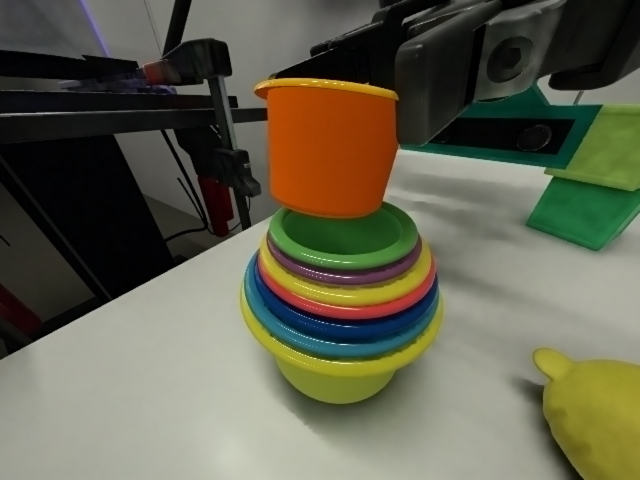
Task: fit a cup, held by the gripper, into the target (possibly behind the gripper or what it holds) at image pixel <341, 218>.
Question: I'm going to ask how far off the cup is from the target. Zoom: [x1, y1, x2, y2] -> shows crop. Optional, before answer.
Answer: [210, 50, 460, 300]
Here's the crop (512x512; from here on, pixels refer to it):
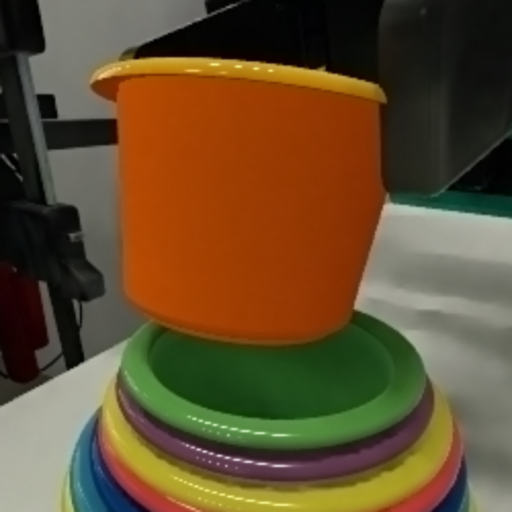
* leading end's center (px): (236, 310)
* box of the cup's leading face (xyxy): [130, 285, 341, 348]
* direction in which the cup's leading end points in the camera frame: [-0.11, 0.89, 0.43]
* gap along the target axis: 4.5 mm
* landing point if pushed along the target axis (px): (236, 332)

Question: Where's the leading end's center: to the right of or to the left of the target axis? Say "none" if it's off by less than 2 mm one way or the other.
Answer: left

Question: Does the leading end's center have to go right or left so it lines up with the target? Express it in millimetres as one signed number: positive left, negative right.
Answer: -6.5

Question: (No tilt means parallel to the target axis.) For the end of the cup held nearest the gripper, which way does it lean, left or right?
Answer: right

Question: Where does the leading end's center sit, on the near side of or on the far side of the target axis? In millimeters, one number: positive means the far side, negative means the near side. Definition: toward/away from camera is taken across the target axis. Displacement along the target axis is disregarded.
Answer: 4.7

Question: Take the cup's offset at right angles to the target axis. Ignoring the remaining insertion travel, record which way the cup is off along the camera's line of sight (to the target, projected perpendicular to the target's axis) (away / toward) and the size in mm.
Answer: Away, 4.7 mm

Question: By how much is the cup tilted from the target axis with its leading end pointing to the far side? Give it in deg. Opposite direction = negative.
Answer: -7
